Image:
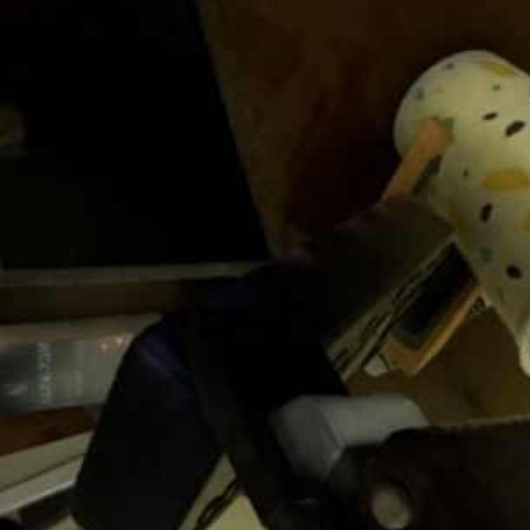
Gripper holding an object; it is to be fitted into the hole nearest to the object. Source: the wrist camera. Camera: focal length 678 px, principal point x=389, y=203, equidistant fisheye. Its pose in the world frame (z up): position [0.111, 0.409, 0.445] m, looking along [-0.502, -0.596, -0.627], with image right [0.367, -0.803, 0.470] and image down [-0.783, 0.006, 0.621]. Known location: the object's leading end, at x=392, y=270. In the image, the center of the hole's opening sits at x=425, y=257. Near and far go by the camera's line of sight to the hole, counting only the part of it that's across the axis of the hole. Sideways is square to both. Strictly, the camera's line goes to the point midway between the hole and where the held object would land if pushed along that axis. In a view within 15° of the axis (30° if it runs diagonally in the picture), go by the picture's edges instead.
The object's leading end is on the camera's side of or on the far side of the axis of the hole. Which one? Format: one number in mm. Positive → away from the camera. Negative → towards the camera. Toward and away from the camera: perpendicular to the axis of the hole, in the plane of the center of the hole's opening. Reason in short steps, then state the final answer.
Leading end at x=392, y=270, hole at x=425, y=257
Gap along the axis ≈ 20.8 mm
Pushed straight in, it lands at x=418, y=254
Its miss has a component of 4.6 px away from the camera
Scale that way ≈ 2.28 px/mm
Offset = 4.6 / 2.28 = 2.0 mm
Answer: +2.0
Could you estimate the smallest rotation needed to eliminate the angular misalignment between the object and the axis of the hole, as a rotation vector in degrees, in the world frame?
[-6, -2, 6]
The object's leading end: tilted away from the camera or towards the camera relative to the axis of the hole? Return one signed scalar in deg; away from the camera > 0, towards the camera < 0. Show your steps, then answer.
If it were straight, the object would be seen about 33° from end-on
It's seen about 26° from end-on
Its tail end leans 33 - 26 = 7° towards the camera, so its leading end points away from the camera
Answer: +7
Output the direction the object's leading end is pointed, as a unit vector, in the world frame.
[-0.19, -0.82, -0.54]
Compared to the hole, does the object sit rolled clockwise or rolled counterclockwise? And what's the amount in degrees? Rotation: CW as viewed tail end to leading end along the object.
Counterclockwise, 1°
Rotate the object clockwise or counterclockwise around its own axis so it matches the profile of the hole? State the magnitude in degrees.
Clockwise, 1°
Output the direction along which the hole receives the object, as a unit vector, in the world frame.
[-0.09, -0.89, -0.45]
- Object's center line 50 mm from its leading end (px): x=334, y=319
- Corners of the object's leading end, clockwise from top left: x=403, y=190, x=459, y=229, x=382, y=344, x=331, y=307
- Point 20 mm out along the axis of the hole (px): x=401, y=273
